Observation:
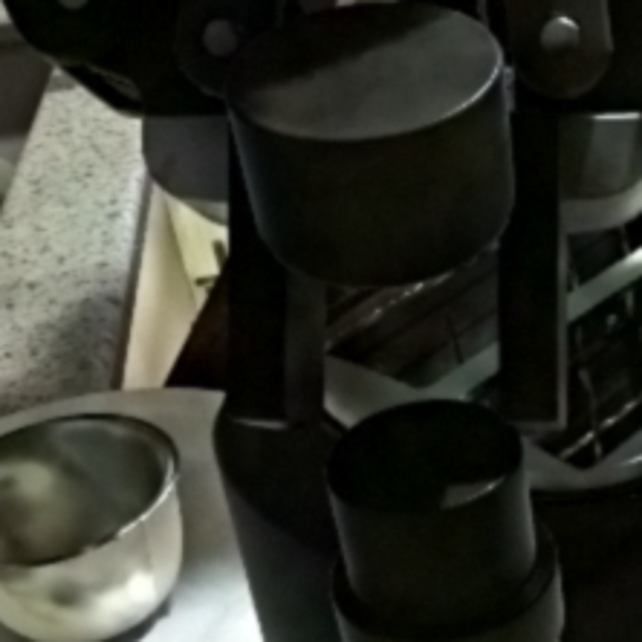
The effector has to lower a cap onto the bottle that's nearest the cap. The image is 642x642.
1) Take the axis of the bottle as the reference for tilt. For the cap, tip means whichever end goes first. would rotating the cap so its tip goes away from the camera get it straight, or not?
no
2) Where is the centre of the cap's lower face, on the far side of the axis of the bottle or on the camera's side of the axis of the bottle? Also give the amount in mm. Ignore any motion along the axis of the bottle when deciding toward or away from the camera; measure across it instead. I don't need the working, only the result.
Far side, 12.0 mm
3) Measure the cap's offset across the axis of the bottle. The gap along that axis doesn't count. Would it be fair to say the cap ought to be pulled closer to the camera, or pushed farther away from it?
pulled
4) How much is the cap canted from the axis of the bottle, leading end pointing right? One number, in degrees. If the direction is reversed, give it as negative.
0
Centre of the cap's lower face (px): [388, 214]
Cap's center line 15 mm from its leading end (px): [368, 98]
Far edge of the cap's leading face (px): [376, 148]
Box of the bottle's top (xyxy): [323, 396, 523, 514]
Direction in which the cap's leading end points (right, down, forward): [0.05, 0.68, 0.73]
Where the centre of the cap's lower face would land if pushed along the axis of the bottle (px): [420, 399]
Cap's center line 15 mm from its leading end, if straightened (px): [366, 89]
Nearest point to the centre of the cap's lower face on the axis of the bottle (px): [388, 261]
